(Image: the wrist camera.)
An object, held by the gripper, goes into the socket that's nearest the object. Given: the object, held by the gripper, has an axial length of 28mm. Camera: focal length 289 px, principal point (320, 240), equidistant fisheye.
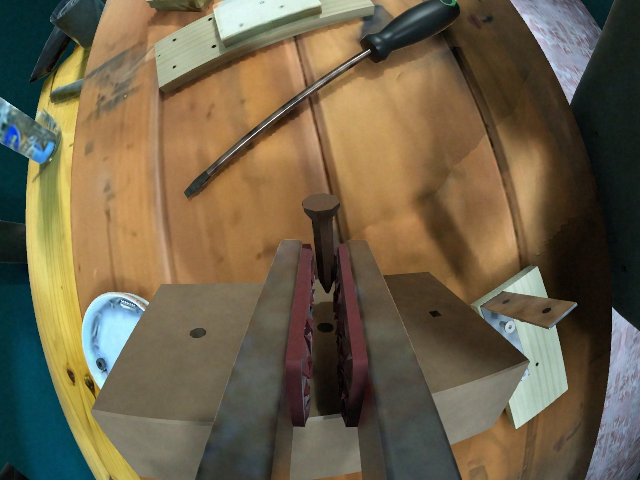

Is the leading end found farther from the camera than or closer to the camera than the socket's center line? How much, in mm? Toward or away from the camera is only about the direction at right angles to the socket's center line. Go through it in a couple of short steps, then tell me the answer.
Leading end at (327, 292), socket at (325, 327)
Gap along the axis ≈ 11.8 mm
Pushed straight in, it lands at (325, 327)
Its miss has a component of 0.0 px closer to the camera
Scale that way ≈ 1.98 px/mm
Offset = 0.0 / 1.98 = 0.0 mm
Answer: 0.0 mm
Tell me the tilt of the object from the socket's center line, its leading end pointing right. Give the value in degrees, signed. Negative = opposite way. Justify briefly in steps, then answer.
Leading end at (327, 292)
20 mm back along its center line: (322, 231)
If it were straight, that would be at (330, 220)
The difference has a component of 7.4 px left
At about 4.2 px/mm, that's 7.4 / 4.2 = 1.8 mm
Its rear end leans asin(1.8 / 20) = 5° that way, so its leading end points right
Answer: 5
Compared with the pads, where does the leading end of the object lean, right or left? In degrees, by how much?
right, 4°
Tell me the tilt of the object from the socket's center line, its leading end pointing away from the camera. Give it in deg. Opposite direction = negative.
17
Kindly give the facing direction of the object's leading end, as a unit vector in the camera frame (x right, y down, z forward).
[0.07, 0.81, 0.58]
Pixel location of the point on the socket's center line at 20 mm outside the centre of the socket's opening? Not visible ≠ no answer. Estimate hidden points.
(328, 264)
